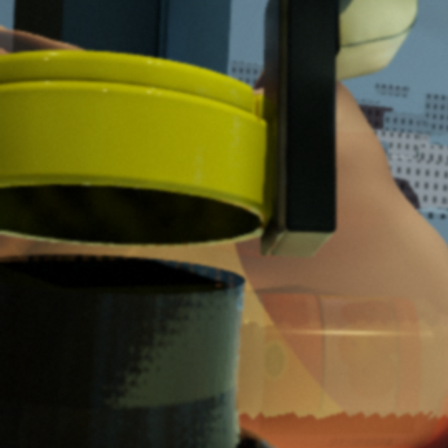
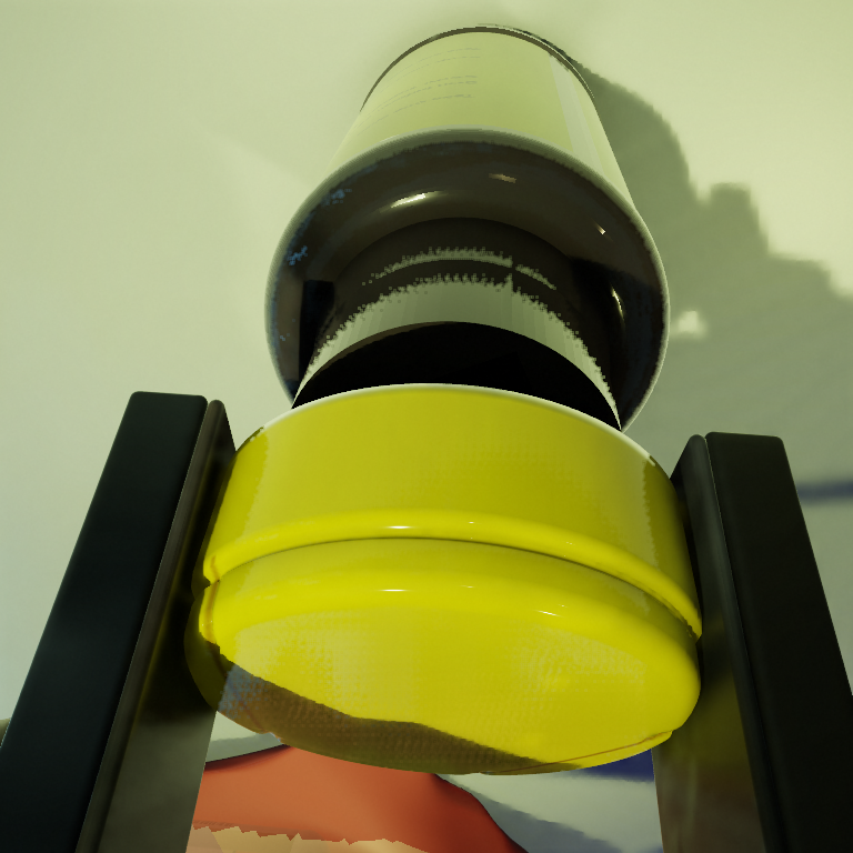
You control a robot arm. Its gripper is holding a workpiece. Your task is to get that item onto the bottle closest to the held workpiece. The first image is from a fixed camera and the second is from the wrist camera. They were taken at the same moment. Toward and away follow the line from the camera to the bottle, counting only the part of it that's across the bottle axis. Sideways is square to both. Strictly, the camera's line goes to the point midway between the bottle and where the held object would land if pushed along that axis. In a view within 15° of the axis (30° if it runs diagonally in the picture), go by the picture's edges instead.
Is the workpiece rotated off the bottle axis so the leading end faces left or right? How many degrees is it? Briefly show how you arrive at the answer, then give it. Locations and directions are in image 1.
Leading end at [114, 218]
10 mm back along its center line: [119, 143]
If it were straight, that would be at [118, 141]
The difference has a component of 0.3 px right
At about 8.47 px/mm, that's 0.3 / 8.47 = 0.0 mm
Its tail end leans asin(0.0 / 10) = 0° that way
So: 0°
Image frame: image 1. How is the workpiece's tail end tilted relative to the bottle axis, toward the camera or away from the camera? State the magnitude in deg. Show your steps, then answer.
If it were straight, the workpiece would be seen about 84° from end-on
It's seen about 102° from end-on
Its tail end leans 102 - 84 = 18° away from the camera, so its leading end points toward the camera
So: 18° away
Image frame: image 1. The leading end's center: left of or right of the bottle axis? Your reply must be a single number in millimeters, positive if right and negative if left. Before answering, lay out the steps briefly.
Leading end at [114, 218], bottle at [111, 271]
Gap along the axis ≈ 6.8 mm
Pushed straight on, it lands at [111, 270]
Its miss has a component of 0.3 px right
Scale that way ≈ 8.49 px/mm
Offset = 0.3 / 8.49 = 0.0 mm
So: 0.0
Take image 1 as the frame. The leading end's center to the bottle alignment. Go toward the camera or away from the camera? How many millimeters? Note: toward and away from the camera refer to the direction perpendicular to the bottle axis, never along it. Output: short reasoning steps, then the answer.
Image 1: leading end at [114, 218], bottle at [111, 271]
Image 2: leading end at [447, 530], bottle at [451, 476]
Let g be the gap along the axis, d the offset away from image 1's camera, and s the offset to the right in image 1
s ≈ 0.0 mm
In image 1 it looks 6.9 mm out along the axis: 0.99 g + 0.15 d = 6.9
In image 2 it looks 4.9 mm out along the axis: 0.62 g + 0.79 d = 4.9
Solving: g = 6.8 mm, d = 0.8 mm
So: 0.8 mm toward
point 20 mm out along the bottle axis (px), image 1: [120, 116]
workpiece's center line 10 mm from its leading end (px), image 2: [439, 636]
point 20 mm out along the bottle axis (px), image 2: [440, 639]
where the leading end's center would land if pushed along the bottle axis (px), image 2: [450, 483]
